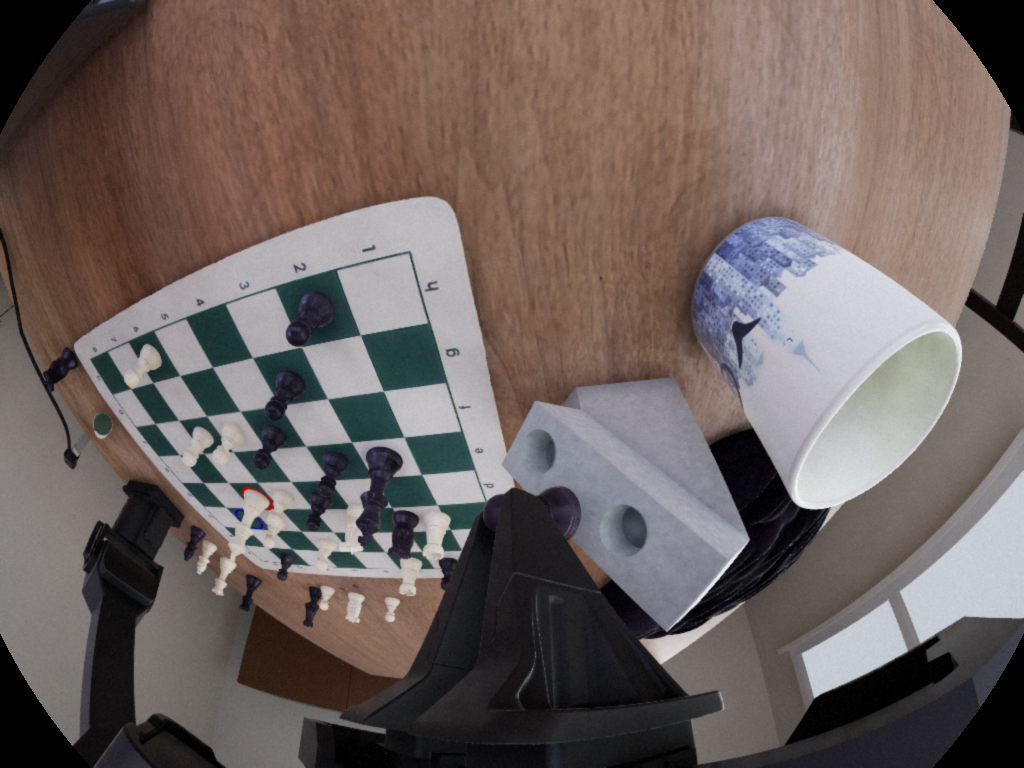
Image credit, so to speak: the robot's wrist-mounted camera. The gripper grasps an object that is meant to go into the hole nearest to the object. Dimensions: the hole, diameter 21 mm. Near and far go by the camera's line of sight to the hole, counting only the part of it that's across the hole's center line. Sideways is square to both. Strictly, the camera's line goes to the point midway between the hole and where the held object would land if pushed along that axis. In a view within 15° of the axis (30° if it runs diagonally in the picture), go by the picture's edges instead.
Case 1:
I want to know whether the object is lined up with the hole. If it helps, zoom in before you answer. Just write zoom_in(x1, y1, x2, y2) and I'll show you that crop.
zoom_in(410, 350, 690, 630)
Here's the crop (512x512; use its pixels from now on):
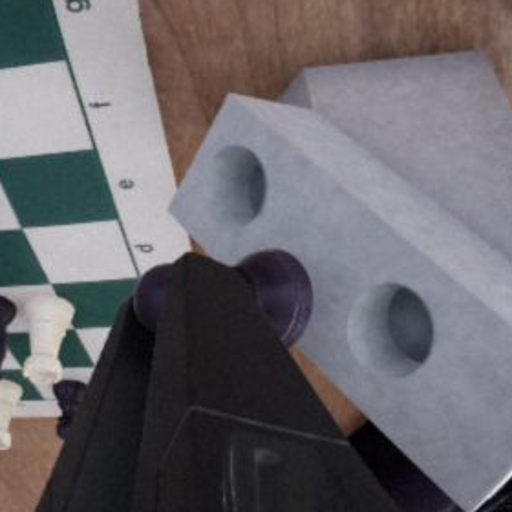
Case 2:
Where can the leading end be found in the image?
[272, 300]
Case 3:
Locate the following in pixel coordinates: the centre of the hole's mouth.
[388, 331]
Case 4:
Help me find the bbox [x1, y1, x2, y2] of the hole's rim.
[346, 282, 433, 379]
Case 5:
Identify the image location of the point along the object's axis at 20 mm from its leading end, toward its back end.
[195, 300]
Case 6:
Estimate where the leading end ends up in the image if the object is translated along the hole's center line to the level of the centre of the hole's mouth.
[345, 289]
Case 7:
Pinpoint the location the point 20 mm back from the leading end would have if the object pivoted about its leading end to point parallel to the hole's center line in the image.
[199, 309]
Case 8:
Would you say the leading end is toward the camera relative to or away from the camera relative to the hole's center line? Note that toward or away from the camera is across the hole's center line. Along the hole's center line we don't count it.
away
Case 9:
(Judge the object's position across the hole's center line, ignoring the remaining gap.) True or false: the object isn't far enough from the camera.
False
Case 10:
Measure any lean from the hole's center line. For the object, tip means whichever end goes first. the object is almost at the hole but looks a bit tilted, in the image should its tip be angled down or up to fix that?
its tip should be angled up.
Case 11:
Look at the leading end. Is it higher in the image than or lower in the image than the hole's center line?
higher
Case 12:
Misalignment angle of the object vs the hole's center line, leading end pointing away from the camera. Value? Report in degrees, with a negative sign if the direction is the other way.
-2.3
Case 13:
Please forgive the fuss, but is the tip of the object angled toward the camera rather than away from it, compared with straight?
Yes
